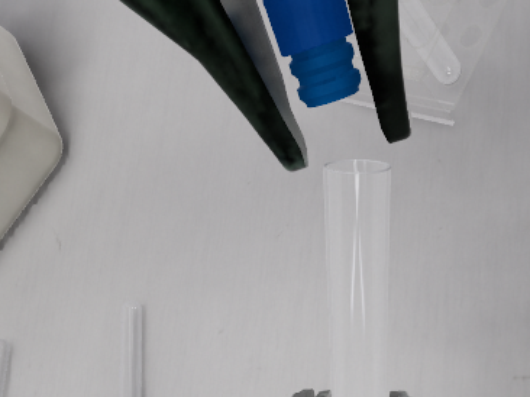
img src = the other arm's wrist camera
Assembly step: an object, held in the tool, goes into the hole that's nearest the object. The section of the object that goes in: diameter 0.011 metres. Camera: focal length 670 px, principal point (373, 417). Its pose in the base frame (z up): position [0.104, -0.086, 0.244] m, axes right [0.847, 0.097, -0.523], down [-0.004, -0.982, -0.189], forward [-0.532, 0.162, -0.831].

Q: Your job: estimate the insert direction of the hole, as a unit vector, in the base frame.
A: [-0.28, -0.76, -0.59]
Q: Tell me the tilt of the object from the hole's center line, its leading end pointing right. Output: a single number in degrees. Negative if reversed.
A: 16.5
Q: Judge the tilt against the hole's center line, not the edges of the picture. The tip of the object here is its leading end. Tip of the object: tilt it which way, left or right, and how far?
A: 16.5° to the left
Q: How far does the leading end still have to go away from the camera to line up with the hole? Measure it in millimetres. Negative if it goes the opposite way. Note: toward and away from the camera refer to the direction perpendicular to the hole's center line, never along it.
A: -1.7
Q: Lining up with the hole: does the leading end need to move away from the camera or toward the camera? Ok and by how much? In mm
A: Toward, 1.7 mm
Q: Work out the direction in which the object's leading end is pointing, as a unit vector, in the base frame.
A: [-0.04, -0.68, -0.73]
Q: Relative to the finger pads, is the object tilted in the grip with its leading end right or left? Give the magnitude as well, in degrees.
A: Left, 0.8 degrees
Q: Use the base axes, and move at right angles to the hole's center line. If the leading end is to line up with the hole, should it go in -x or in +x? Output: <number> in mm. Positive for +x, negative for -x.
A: 4.1
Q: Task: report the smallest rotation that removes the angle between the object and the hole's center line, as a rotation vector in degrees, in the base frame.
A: [-9, 10, -9]
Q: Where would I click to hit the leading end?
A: (333, 98)
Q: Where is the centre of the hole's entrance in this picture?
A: (356, 165)
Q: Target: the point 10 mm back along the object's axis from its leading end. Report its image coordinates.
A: (314, 33)
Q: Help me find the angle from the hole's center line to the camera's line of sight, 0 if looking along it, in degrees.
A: 79.6 degrees
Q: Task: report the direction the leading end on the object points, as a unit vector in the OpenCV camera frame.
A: [0.28, 0.81, 0.52]
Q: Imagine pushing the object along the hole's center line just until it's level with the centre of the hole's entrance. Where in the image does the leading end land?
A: (334, 163)
